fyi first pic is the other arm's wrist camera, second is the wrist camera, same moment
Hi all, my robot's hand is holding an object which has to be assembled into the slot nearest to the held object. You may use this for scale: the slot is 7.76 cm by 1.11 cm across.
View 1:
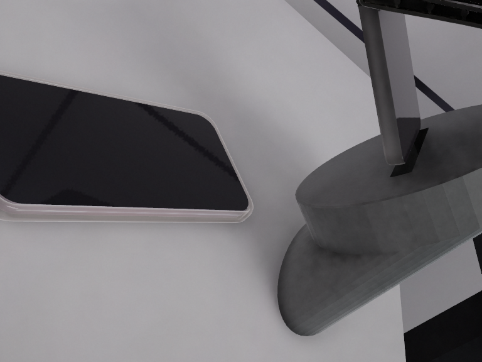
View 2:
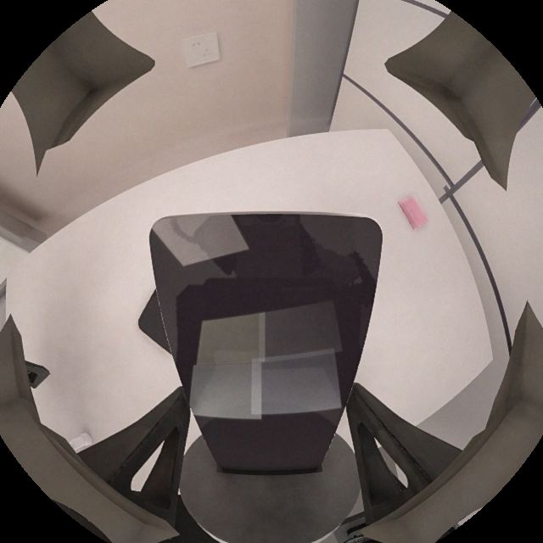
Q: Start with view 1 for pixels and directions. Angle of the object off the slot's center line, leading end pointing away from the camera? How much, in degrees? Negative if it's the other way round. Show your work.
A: If it were straight, the object would be seen about 76° from end-on
It's seen about 74° from end-on
Its back end leans 76 - 74 = 2° nearer to the camera, so its leading end points further from the camera
Answer: +2
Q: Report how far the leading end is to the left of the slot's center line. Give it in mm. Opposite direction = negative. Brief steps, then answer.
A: Leading end at (405, 146), slot at (411, 150)
Gap along the axis ≈ 3.0 mm
Pushed straight in, it lands at (407, 151)
Its miss has a component of 3.6 px to the left
Scale that way ≈ 1.93 px/mm
Offset = 3.6 / 1.93 = 1.9 mm
Answer: +1.9
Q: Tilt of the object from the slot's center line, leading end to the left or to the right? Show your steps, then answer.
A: Leading end at (405, 146)
50 mm back along its center line: (390, 54)
If it were straight, that would be at (374, 59)
The difference has a component of 17.1 px to the right
At about 2.02 px/mm, that's 17.1 / 2.02 = 8.5 mm
Its back end leans asin(8.5 / 50) = 10° that way, so its leading end points to the left
Answer: left
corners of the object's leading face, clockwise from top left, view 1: (406, 129), (421, 127), (405, 166), (387, 168)
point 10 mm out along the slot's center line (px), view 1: (405, 133)
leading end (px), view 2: (269, 465)
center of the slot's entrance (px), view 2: (269, 469)
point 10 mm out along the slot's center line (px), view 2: (269, 463)
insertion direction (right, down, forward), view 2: [0.01, 0.99, 0.14]
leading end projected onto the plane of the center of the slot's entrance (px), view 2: (269, 467)
